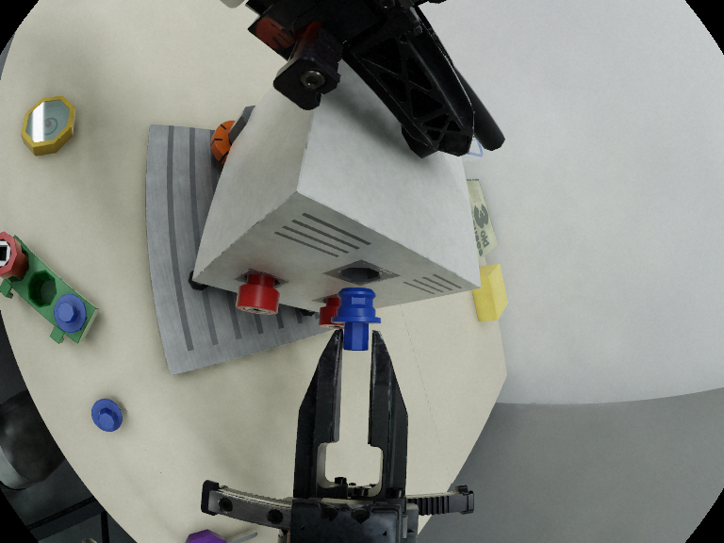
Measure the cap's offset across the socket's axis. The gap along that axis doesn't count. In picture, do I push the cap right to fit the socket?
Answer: Yes

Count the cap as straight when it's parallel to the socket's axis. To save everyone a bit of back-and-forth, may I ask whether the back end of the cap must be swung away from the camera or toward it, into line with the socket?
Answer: Toward

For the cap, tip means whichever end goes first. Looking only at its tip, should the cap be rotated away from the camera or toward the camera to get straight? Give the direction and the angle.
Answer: Away from the camera, 7°

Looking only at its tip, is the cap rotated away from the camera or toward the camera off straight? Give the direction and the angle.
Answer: Toward the camera, 7°
